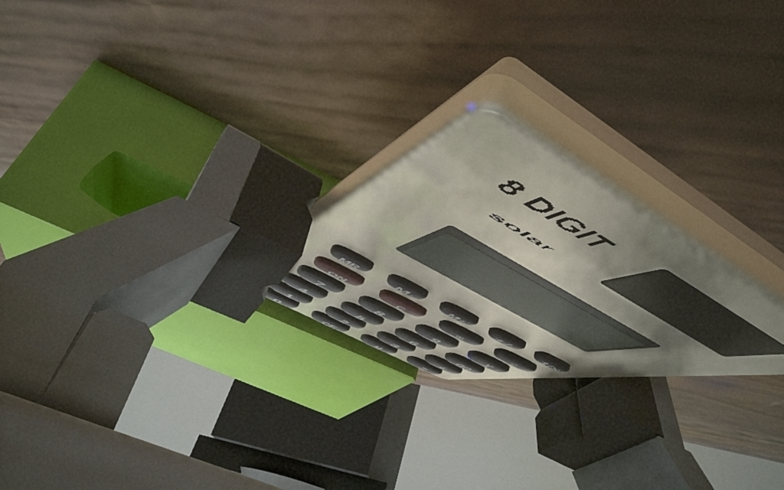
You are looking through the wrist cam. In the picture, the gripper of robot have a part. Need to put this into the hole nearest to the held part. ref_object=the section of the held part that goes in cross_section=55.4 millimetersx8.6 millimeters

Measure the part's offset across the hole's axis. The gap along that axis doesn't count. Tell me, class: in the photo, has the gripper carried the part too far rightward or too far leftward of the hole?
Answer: It has carried it too far rightward.
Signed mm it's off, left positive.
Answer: -27.1 mm
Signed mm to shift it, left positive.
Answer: 27.1 mm
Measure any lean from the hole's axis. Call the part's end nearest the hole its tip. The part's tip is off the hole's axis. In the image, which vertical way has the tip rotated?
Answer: Up
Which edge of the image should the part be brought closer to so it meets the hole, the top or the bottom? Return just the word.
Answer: top
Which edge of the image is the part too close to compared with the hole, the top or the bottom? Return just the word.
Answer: bottom
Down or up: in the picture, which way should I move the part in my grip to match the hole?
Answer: up
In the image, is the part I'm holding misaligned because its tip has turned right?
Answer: No
